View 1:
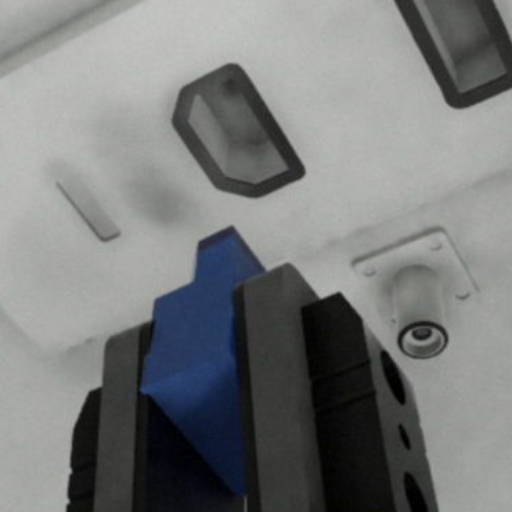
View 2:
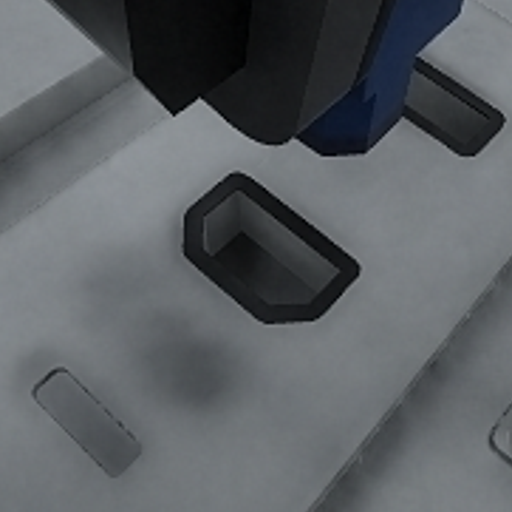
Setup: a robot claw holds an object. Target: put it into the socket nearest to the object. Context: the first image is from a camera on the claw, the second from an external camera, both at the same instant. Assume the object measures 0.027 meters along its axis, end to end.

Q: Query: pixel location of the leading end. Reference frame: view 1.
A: [242, 283]
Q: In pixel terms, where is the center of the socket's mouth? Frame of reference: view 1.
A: [233, 138]
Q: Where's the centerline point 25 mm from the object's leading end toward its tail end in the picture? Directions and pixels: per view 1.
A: [233, 418]
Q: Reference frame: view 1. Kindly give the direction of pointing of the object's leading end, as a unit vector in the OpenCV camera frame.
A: [0.06, -0.65, 0.76]
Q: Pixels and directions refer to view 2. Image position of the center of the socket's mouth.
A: [262, 250]
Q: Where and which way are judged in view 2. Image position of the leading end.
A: [293, 91]
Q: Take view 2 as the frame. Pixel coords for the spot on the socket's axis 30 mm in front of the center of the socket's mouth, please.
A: [256, 87]
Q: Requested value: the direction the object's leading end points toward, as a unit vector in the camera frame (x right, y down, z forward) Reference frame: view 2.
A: [-0.11, 0.54, 0.84]
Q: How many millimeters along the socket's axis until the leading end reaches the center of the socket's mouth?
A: 31.5 mm
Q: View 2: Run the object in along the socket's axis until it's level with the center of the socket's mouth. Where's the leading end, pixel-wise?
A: [288, 262]
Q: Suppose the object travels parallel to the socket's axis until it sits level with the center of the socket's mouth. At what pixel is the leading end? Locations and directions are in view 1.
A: [250, 153]
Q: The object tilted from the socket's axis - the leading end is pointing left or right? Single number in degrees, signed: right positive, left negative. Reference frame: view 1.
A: 0
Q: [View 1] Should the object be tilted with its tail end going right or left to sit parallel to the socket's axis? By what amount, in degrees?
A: 0 degrees
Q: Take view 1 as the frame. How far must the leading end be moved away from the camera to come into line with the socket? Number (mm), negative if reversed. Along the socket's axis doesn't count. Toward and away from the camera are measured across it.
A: -2.5
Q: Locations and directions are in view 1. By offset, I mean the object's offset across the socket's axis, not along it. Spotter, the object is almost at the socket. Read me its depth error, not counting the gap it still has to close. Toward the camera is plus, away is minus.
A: -2.5 mm
